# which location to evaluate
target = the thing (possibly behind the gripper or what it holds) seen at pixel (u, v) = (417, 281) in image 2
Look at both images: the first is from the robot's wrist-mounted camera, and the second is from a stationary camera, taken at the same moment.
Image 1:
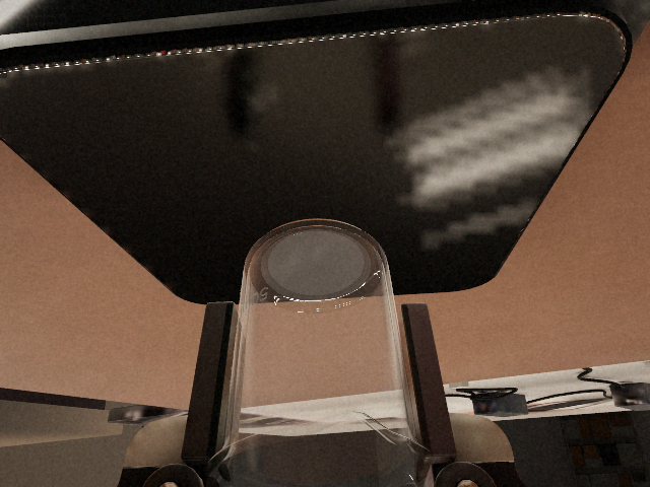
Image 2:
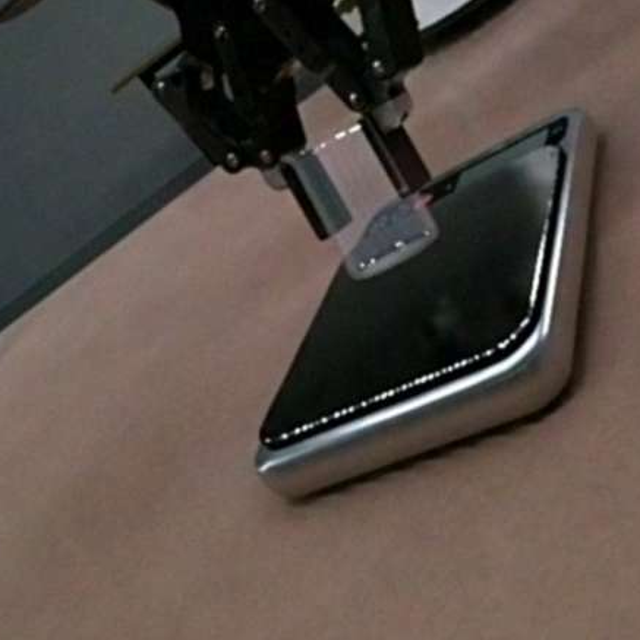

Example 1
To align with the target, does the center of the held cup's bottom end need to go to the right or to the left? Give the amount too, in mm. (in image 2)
0.5 mm right

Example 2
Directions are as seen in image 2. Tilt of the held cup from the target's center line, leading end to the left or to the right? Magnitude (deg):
12° left

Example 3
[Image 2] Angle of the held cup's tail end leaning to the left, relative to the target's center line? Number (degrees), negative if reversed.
-12

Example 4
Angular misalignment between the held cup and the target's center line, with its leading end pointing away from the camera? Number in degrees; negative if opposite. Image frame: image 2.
-14

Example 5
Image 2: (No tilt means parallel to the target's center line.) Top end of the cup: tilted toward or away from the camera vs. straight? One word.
away

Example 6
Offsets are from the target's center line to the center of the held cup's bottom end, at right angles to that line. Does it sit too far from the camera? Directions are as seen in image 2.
Yes.

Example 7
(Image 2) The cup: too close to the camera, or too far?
Too far
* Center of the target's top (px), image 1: (318, 225)
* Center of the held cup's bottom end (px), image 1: (316, 264)
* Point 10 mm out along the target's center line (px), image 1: (318, 253)
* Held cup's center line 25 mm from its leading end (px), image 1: (317, 333)
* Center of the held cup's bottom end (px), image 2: (397, 258)
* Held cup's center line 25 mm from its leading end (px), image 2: (371, 208)
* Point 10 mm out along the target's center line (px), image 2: (403, 264)
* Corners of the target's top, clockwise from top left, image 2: (347, 245), (565, 132), (529, 339), (244, 454)
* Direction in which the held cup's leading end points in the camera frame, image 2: [0.46, 0.89, -0.02]
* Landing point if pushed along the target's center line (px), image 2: (416, 281)
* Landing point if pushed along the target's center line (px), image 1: (315, 225)

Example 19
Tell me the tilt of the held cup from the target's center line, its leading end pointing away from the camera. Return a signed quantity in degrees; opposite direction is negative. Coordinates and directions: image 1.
+18

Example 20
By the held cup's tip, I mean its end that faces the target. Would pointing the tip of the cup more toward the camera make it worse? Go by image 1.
No
